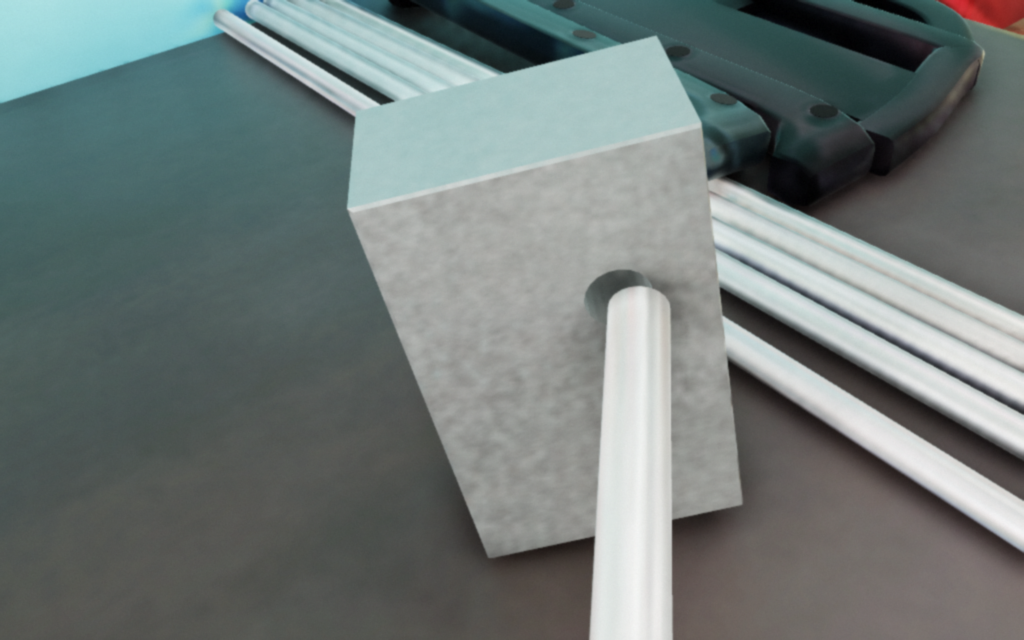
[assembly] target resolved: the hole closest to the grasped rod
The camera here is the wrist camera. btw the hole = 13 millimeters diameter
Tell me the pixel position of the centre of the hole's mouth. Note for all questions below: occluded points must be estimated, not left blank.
(618, 297)
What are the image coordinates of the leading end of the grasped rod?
(638, 307)
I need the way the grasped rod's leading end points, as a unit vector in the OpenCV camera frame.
[0.11, -0.73, 0.68]
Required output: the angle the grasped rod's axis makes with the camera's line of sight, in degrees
45.8 degrees
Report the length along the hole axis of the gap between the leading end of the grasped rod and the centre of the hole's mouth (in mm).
3.7 mm
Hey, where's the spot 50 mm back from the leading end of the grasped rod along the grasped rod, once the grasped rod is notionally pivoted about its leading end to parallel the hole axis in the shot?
(704, 520)
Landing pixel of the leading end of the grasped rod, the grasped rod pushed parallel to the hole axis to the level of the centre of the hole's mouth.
(635, 295)
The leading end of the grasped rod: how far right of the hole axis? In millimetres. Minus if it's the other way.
3.1
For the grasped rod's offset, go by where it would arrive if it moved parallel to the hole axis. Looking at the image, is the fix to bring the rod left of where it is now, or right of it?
The fix is to bring it left.
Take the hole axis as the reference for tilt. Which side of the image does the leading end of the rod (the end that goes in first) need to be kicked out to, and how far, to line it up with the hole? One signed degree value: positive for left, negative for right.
13.0°
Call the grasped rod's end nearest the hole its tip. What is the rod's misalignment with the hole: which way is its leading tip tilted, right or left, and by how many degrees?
Right, 13.0 degrees
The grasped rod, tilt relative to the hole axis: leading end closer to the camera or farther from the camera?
Closer
